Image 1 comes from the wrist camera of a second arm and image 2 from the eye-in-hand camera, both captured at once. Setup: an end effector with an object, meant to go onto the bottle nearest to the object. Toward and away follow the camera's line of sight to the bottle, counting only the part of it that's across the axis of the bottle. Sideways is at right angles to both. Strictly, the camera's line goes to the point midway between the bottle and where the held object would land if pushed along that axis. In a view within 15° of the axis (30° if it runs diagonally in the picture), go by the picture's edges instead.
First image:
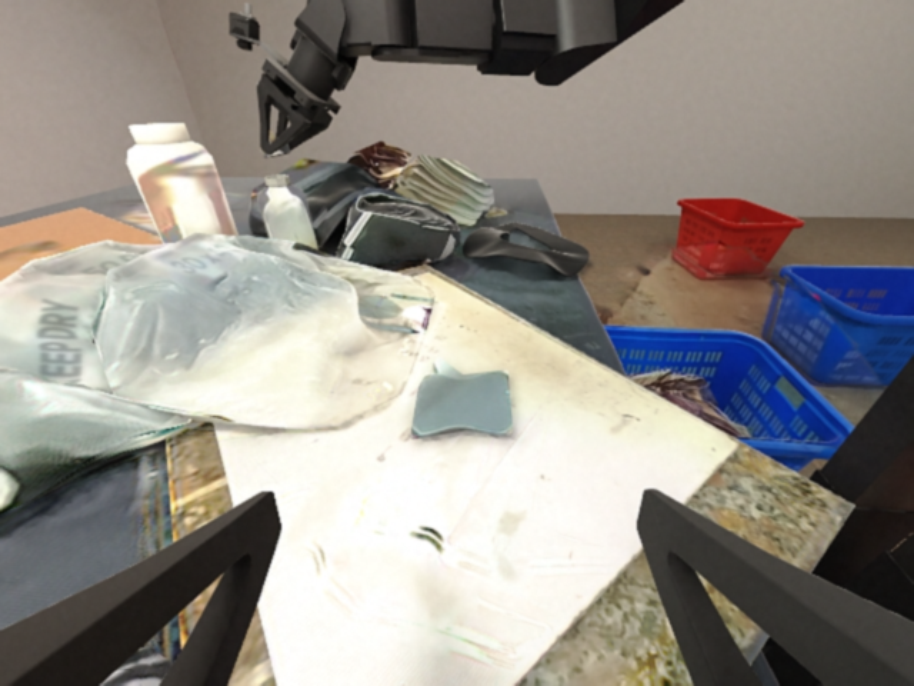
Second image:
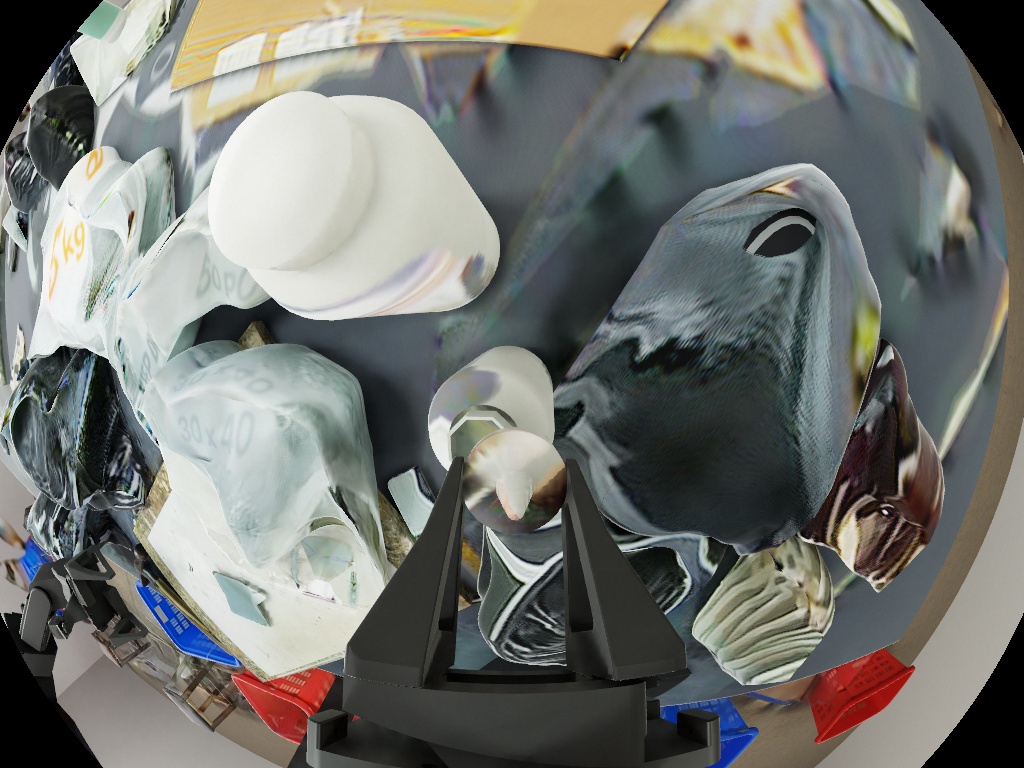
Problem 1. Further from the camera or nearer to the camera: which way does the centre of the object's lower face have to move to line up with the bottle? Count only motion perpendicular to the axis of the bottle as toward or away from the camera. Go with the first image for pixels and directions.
Nearer
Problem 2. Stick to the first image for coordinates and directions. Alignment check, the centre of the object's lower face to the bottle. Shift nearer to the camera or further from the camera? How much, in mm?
15 mm nearer
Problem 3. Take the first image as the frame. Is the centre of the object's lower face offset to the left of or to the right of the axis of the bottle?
Right
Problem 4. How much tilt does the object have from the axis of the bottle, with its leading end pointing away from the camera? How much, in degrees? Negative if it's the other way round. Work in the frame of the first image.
-9
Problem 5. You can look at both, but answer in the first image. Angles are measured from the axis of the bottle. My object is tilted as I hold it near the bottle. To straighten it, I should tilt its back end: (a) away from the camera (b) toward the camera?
b
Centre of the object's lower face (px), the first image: (277, 155)
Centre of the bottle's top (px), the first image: (276, 176)
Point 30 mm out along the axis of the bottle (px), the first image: (270, 152)
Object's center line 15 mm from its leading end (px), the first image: (273, 143)
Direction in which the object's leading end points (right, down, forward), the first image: [0.19, 0.87, 0.46]
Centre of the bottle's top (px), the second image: (480, 448)
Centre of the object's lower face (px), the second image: (514, 475)
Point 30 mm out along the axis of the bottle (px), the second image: (467, 477)
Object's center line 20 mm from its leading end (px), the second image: (514, 490)
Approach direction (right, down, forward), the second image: [0.09, -0.20, 0.98]
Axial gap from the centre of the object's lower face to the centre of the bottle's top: 25 mm
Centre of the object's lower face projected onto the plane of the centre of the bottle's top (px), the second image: (518, 451)
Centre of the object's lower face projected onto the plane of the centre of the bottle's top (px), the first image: (282, 174)
